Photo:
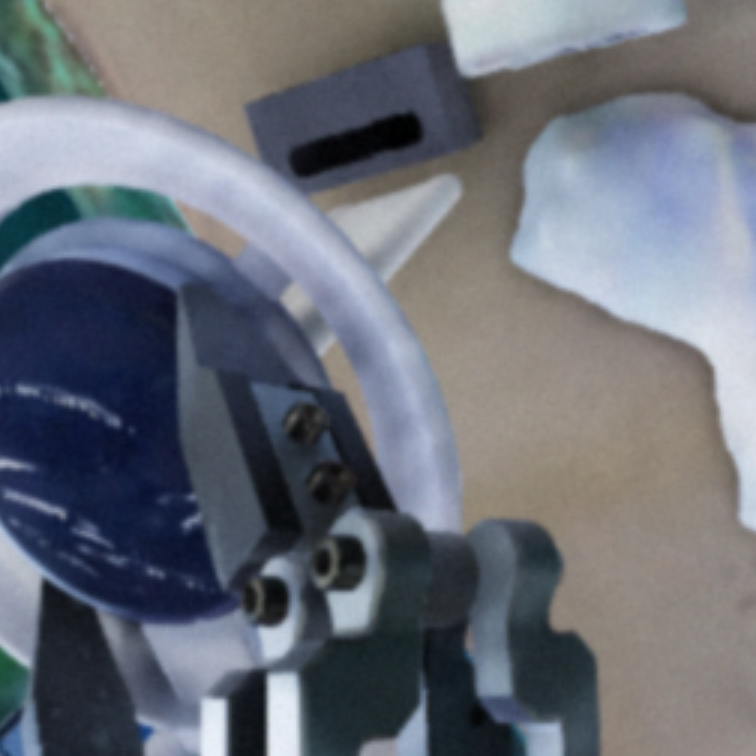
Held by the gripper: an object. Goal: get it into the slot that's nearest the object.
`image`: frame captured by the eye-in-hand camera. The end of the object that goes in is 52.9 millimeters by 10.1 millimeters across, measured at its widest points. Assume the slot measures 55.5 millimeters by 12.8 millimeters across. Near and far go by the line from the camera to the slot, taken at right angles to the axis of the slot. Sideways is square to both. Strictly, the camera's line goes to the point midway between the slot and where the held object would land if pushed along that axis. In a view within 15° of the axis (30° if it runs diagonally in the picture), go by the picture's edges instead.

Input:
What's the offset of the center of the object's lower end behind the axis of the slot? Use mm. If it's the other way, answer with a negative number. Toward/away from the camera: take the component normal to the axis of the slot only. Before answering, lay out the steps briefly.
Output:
Leading end at (394, 204), slot at (353, 145)
Gap along the axis ≈ 8.6 mm
Pushed straight in, it lands at (400, 200)
Its miss has a component of 20.7 px toward the viewer
Scale that way ≈ 2.49 px/mm
Offset = 20.7 / 2.49 = 8.3 mm
=> -8.3

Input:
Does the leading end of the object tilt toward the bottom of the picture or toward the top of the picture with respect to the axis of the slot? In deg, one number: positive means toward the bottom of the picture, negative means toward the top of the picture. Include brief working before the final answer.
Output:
Leading end at (394, 204)
50 mm back along its center line: (353, 241)
If it were straight, that would be at (350, 229)
The difference has a component of 11.6 px toward the bottom of the picture
At about 3.14 px/mm, that's 11.6 / 3.14 = 3.7 mm
Its back end leans asin(3.7 / 50) = 4° that way, so its leading end points toward the top of the picture
=> -4

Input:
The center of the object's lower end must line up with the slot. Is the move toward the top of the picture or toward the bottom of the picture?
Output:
Up

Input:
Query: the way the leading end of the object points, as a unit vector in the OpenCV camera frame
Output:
[0.39, -0.29, 0.87]

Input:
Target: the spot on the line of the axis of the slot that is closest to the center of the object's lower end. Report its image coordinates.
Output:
(346, 147)
